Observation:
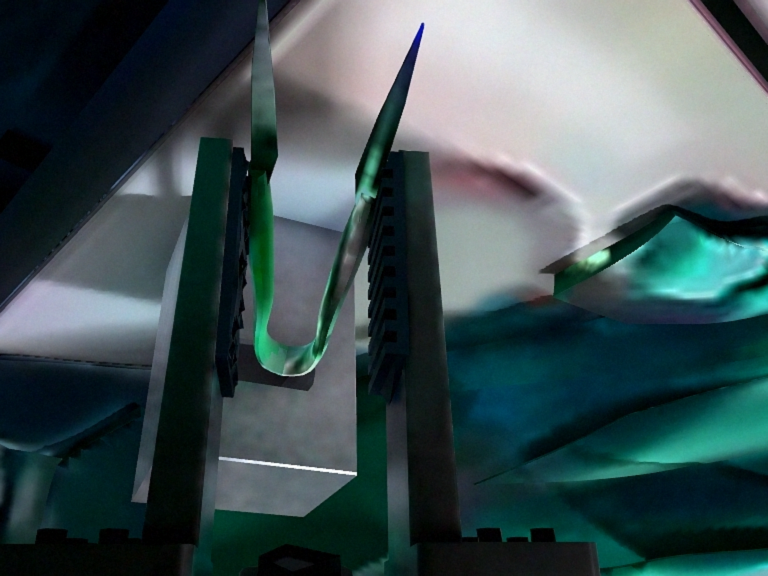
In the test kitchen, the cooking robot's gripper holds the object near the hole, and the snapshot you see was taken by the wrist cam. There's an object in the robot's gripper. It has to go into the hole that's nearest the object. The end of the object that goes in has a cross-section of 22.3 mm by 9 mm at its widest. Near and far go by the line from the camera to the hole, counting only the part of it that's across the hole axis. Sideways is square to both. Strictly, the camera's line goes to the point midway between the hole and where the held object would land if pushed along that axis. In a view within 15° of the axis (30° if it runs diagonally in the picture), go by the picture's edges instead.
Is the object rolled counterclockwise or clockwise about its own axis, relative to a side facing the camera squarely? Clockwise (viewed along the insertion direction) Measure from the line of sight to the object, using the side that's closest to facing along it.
clockwise
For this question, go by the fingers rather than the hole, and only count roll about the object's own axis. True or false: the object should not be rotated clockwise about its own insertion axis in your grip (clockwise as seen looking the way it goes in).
True
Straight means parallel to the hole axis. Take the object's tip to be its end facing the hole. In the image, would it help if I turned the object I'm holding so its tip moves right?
No
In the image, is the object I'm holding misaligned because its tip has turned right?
Yes
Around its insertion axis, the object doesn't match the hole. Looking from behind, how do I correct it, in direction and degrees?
Counter-clockwise by 8°
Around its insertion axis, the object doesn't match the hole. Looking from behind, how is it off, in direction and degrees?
Clockwise by 8°
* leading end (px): (286, 363)
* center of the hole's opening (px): (271, 364)
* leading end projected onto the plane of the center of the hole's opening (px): (283, 366)
